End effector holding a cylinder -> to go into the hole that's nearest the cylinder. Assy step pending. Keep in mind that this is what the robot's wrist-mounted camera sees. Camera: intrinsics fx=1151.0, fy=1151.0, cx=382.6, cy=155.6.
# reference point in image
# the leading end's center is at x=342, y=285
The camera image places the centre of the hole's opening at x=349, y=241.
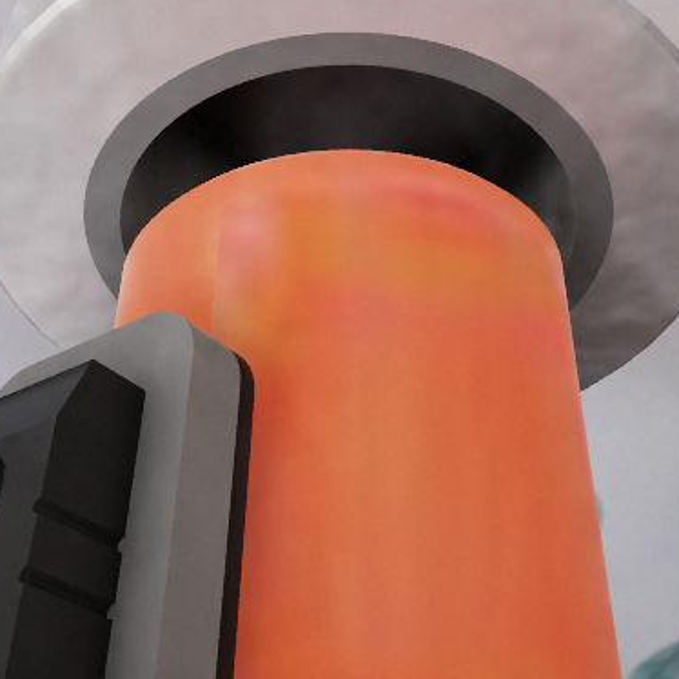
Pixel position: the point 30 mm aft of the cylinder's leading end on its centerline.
x=341, y=577
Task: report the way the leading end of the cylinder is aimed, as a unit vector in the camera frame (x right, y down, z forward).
[-0.02, -0.75, 0.66]
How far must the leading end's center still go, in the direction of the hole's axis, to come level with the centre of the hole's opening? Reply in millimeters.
6 mm
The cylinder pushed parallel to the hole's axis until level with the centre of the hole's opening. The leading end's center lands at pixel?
x=344, y=242
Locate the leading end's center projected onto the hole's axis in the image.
x=347, y=284
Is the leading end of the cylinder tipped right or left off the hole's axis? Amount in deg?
left, 1°
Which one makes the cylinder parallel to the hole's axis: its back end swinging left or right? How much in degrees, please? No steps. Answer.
left, 1°
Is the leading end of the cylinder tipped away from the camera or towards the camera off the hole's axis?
towards
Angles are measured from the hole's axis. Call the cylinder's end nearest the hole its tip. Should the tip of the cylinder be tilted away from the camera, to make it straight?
Yes
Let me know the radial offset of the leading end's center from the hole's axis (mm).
1 mm
